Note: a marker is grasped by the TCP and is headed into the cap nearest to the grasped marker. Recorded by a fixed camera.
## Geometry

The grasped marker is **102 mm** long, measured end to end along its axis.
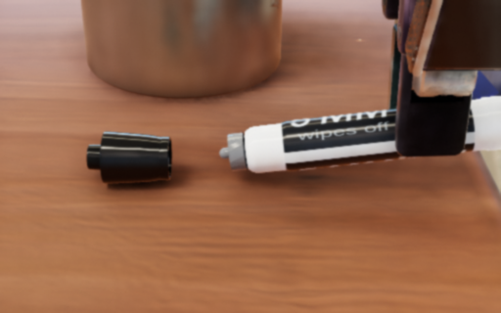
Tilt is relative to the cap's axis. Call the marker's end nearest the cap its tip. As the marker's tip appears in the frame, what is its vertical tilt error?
Tip tilted down
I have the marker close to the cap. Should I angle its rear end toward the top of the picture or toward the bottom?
Bottom
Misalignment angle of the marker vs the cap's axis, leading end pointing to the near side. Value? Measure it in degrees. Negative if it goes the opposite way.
-6
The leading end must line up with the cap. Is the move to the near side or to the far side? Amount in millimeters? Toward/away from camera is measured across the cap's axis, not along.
Can't tell exactly from this view: somewhere between 3 mm to the near side and 15 mm to the far side. A closer look or another angle would help.
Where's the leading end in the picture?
(219, 153)
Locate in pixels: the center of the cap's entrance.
(170, 158)
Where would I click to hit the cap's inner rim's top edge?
(170, 138)
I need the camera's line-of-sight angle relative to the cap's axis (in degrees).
85
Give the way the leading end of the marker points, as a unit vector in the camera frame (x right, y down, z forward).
[-0.99, 0.11, 0.08]
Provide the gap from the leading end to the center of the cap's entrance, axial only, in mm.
17
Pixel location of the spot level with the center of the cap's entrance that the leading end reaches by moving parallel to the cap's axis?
(169, 153)
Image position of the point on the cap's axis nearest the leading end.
(219, 159)
